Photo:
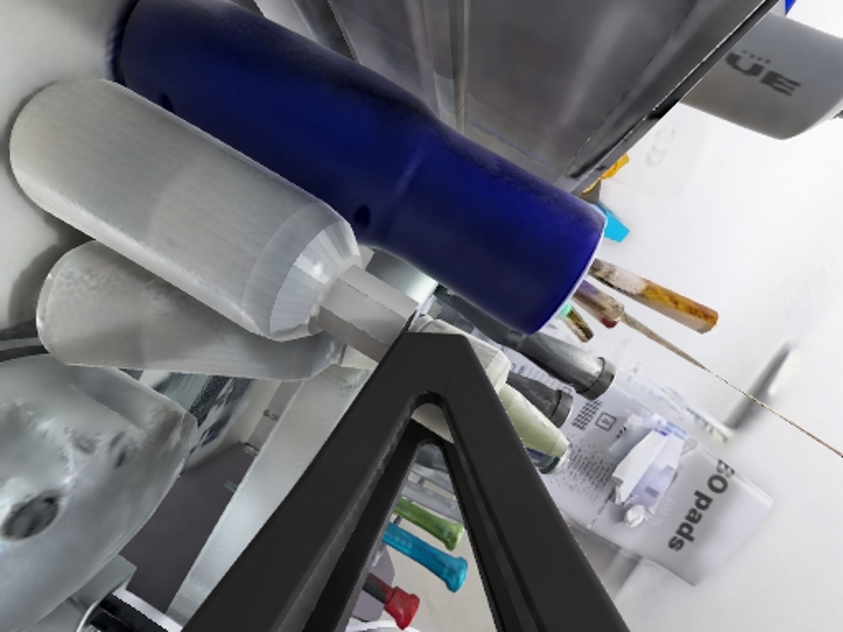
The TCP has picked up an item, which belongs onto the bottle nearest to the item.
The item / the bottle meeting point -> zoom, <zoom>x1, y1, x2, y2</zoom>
<zoom>280, 180, 630, 530</zoom>
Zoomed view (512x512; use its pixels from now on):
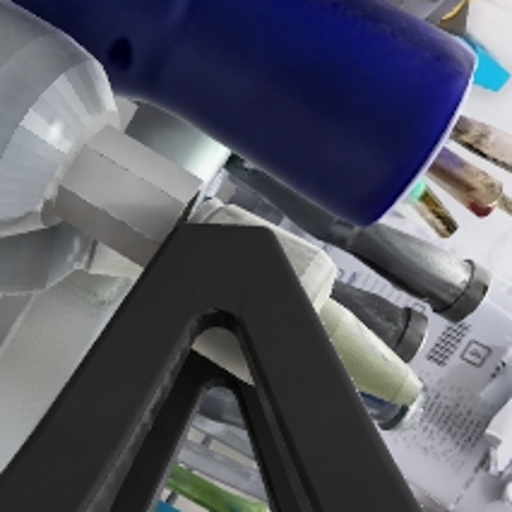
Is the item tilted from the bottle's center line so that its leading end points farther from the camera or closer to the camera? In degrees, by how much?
farther, 15 degrees
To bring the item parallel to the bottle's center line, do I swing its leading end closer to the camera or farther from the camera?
closer
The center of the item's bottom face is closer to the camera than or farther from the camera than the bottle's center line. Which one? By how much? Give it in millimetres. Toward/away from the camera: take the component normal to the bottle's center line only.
Can't tell exactly from this view: probably between 12.0 mm closer and 7.0 mm farther. I'd look again from closer, or from another side.
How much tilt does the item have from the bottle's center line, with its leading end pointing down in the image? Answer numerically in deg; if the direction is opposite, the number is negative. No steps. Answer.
2
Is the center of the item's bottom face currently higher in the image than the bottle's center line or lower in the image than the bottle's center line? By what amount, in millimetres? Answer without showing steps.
lower, 4.0 mm
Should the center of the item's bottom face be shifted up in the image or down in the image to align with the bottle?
up
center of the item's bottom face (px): (187, 260)
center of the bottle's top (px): (178, 226)
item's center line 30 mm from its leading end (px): (358, 355)
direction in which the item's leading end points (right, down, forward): [-0.85, -0.43, 0.31]
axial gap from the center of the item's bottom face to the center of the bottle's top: 4.1 mm
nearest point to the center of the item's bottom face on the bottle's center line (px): (199, 239)
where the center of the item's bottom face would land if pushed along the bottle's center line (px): (165, 247)
